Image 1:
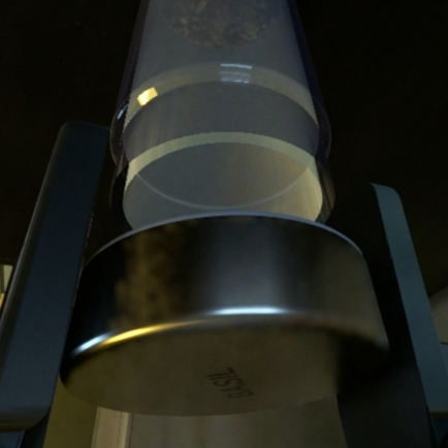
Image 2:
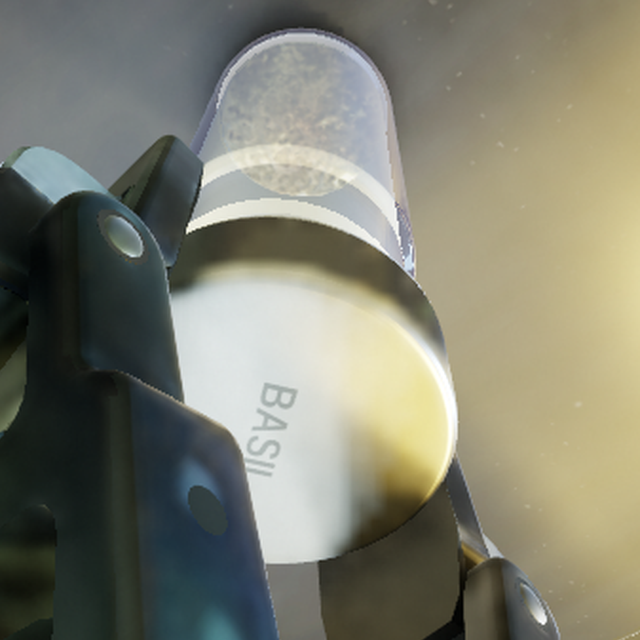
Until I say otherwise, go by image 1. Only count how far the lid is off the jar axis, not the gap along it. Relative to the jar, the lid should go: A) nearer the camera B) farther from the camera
A

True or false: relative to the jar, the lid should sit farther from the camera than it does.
False
